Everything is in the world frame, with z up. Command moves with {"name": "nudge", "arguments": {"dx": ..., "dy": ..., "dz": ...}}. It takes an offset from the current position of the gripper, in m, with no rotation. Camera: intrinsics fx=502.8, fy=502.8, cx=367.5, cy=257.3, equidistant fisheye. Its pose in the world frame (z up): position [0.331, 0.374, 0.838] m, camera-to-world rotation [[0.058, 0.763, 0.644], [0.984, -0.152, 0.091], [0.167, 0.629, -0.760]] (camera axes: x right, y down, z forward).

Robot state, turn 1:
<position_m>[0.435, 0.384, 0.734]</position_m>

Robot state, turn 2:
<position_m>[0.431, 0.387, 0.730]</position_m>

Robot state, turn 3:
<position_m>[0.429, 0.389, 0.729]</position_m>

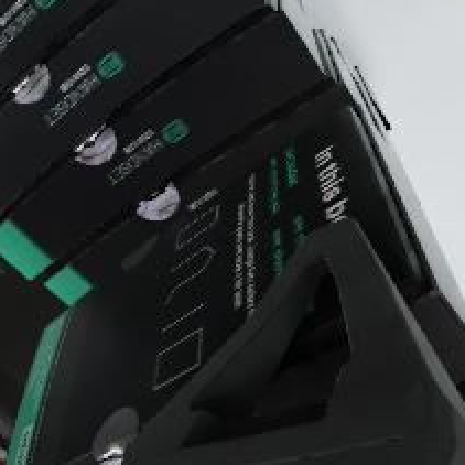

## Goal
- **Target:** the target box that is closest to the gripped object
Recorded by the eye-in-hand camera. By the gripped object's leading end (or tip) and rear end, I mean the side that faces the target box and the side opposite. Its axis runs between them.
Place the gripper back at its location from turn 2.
{"name": "nudge", "arguments": {"dx": 0.002, "dy": -0.002, "dz": 0.001}}
